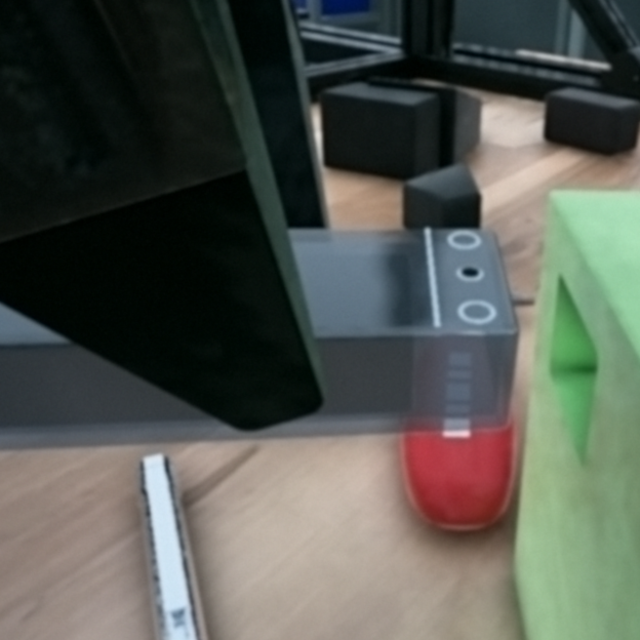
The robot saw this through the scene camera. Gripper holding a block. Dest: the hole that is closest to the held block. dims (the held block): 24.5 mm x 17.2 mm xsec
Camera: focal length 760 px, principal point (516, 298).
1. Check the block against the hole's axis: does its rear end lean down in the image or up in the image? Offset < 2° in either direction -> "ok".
ok

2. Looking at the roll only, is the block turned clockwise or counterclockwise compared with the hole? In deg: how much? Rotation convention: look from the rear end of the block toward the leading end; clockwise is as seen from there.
clockwise, 8.0°

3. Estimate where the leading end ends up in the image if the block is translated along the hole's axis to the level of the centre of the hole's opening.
(577, 324)

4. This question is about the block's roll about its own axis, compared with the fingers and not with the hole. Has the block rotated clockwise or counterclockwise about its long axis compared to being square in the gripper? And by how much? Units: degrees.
clockwise, 5.7°

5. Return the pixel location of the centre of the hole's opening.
(570, 364)

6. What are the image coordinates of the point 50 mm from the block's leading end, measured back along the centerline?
(112, 332)

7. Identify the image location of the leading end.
(503, 324)

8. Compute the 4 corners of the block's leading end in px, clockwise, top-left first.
(496, 226), (522, 329), (510, 433), (488, 321)

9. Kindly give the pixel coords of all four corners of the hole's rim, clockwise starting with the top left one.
(559, 269), (599, 356), (583, 472), (548, 370)

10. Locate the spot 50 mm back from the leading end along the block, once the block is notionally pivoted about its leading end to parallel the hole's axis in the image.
(113, 328)

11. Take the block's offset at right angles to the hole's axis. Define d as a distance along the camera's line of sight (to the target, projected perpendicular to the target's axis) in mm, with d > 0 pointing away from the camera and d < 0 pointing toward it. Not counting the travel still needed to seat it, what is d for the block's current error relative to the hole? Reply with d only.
-5

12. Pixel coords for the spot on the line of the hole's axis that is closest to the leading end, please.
(498, 365)

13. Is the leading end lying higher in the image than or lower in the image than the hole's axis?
higher

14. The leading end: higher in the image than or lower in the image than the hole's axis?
higher
